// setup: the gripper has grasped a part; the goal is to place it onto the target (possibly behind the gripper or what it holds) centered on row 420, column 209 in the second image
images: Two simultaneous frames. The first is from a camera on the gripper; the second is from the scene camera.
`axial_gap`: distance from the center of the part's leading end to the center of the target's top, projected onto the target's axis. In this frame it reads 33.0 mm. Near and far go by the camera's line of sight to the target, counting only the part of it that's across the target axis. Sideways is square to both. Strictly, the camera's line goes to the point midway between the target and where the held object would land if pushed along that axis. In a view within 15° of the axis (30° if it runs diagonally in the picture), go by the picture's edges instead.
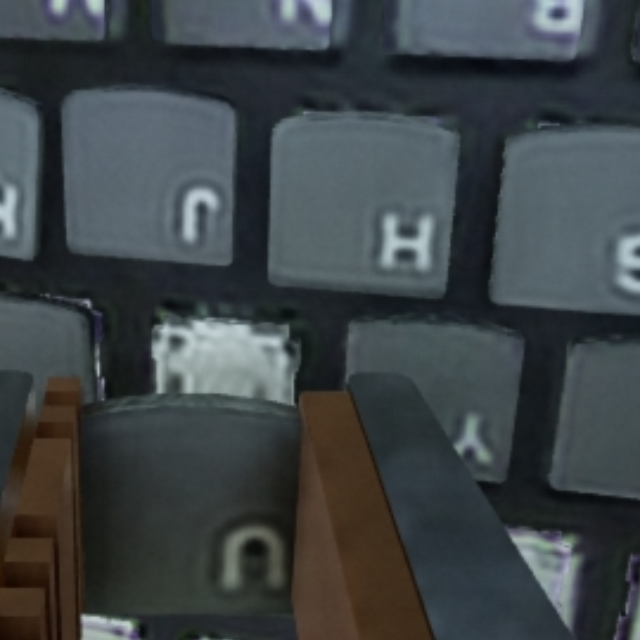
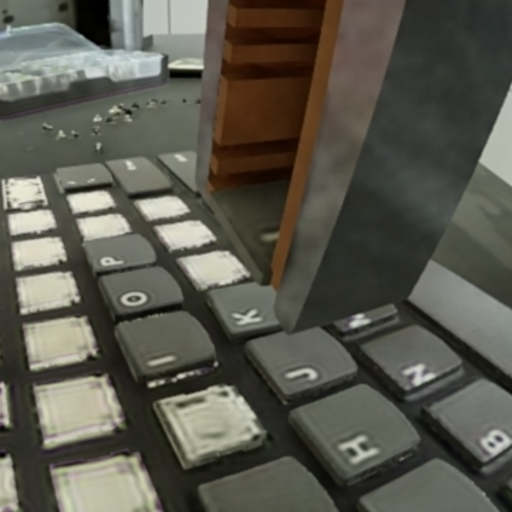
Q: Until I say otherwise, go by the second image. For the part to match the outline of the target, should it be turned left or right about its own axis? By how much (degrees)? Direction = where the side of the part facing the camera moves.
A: Right, 1°
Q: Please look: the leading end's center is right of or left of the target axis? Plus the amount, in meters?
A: Right, 0.0094 m
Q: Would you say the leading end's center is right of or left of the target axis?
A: Right
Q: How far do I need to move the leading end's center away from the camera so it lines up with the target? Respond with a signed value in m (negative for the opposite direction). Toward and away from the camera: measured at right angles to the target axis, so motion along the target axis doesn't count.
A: 0.0005
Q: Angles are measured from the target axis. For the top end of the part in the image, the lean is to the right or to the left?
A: right
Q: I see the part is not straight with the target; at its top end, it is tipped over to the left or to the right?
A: It is tipped to the right.
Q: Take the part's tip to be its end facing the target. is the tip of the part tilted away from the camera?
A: yes
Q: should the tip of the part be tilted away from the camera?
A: no
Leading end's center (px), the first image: (189, 499)
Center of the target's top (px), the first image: (224, 389)
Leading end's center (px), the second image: (290, 229)
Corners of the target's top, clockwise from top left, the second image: (153, 402), (231, 381), (270, 437), (183, 464)
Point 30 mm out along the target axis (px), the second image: (211, 247)
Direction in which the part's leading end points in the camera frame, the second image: [-0.05, 0.84, 0.54]
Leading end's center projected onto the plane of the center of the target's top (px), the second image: (271, 425)
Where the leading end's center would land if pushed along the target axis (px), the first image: (277, 314)
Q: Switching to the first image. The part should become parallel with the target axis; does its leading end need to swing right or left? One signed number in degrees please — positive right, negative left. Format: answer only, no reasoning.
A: 14
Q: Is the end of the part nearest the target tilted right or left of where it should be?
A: left
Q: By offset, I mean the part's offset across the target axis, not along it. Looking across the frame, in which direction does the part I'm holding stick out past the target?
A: To the right.
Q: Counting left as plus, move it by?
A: 1.3 mm
